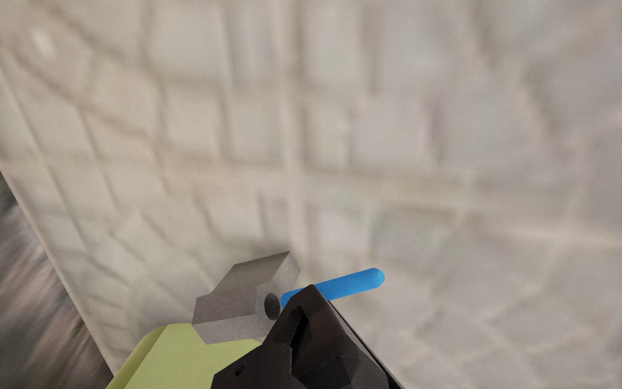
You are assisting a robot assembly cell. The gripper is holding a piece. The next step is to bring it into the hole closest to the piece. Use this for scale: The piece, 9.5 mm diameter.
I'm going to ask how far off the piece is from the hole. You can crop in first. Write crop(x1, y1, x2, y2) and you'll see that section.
crop(240, 259, 370, 389)
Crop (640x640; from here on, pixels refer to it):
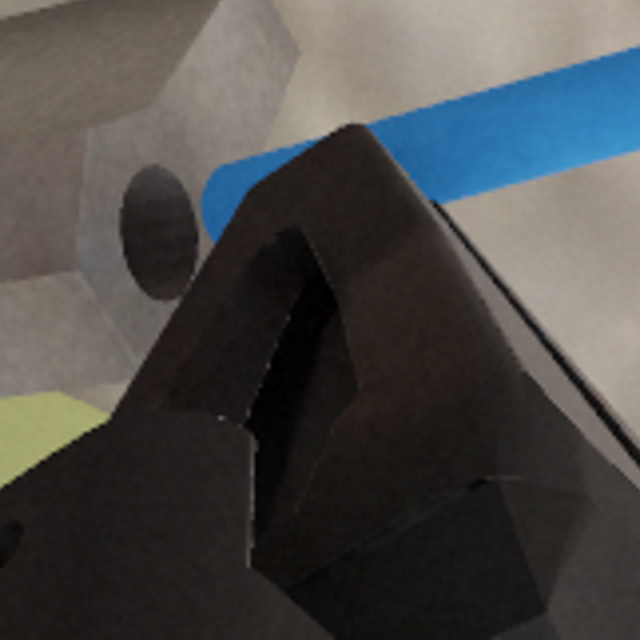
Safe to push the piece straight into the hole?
No. Tilt the piece's rear end 3.9° down in the image and 9.3° away from the camera, pivoting on its leading end. Shift the piece 3.2 mm toward the camera. Then push it straight in.
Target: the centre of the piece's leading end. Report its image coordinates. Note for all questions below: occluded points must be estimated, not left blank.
(229, 212)
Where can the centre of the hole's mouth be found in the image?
(160, 232)
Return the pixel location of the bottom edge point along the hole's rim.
(169, 302)
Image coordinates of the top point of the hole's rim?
(150, 164)
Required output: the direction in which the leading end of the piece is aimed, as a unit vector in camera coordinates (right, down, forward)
[-0.75, 0.35, 0.56]
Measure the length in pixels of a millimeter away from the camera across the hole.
5.7
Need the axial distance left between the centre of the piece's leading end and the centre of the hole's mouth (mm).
6.6 mm
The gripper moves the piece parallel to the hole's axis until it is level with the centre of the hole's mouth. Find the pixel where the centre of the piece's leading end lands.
(176, 222)
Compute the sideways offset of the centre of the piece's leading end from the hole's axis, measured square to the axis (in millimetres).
3.3 mm
